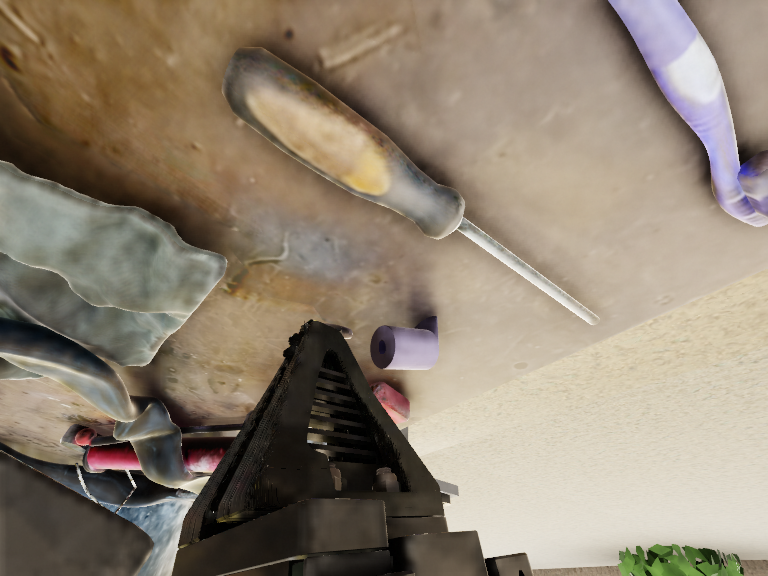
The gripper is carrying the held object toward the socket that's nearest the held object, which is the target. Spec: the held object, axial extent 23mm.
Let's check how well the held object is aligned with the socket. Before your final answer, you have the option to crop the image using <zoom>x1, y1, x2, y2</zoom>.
<zoom>320, 290, 420, 390</zoom>
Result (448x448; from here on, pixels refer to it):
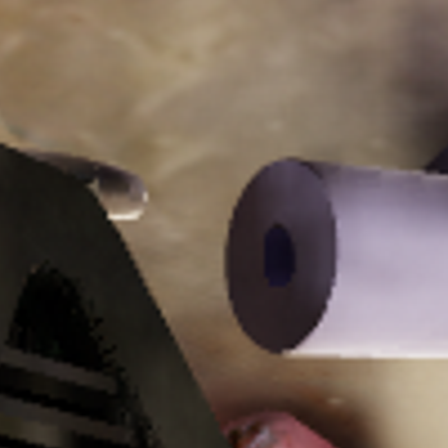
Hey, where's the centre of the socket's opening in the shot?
(278, 254)
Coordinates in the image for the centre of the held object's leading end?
(140, 194)
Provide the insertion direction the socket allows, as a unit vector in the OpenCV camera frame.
[0.80, 0.15, 0.58]
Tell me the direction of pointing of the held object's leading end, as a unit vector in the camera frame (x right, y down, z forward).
[0.71, 0.16, 0.69]
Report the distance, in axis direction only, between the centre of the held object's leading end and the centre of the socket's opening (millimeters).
17.9 mm
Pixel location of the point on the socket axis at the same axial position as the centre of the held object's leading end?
(142, 246)
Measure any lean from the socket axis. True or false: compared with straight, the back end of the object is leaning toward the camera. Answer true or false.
true
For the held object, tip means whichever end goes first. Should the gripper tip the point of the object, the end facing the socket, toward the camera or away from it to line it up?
Toward the camera
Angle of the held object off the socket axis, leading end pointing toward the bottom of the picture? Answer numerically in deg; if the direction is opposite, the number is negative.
0
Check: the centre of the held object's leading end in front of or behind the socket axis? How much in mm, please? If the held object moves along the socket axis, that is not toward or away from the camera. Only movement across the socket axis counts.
Behind, 1.5 mm
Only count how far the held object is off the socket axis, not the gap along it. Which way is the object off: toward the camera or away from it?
Away from the camera, 1.5 mm.
